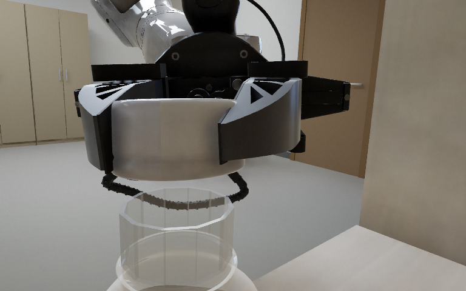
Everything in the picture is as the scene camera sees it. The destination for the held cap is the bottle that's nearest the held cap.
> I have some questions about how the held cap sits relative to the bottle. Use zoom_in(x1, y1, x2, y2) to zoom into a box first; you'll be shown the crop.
zoom_in(120, 90, 320, 290)
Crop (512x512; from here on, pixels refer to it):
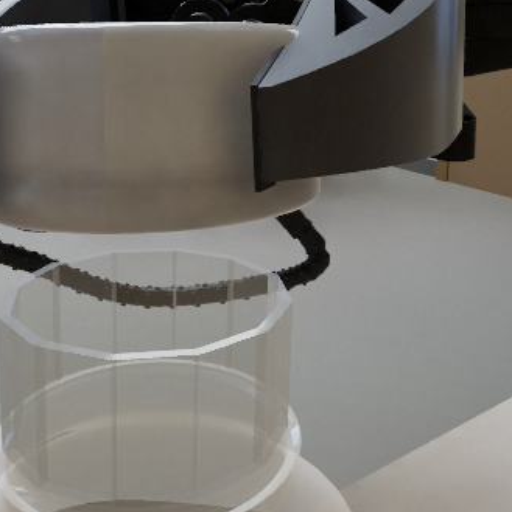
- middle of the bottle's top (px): (149, 293)
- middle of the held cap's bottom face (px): (153, 197)
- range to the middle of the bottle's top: 10.0 cm
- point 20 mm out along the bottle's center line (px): (150, 135)
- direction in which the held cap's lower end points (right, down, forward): [0.02, 0.99, 0.11]
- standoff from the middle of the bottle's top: 11.8 mm
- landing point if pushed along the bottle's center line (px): (153, 287)

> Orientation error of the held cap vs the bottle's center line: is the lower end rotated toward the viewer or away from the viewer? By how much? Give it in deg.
5° toward

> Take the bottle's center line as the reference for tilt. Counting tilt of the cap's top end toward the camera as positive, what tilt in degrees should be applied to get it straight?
5°

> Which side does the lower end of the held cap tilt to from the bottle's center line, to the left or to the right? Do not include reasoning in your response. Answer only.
right

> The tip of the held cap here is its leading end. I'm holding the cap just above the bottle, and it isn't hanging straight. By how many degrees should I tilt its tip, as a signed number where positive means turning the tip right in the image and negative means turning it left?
-2°

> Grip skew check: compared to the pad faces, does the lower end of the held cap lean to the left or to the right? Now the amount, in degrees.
0°

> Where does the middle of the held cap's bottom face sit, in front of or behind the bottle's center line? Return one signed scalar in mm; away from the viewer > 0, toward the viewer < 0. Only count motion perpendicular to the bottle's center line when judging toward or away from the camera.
1.9
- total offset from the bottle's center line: 1.9 mm
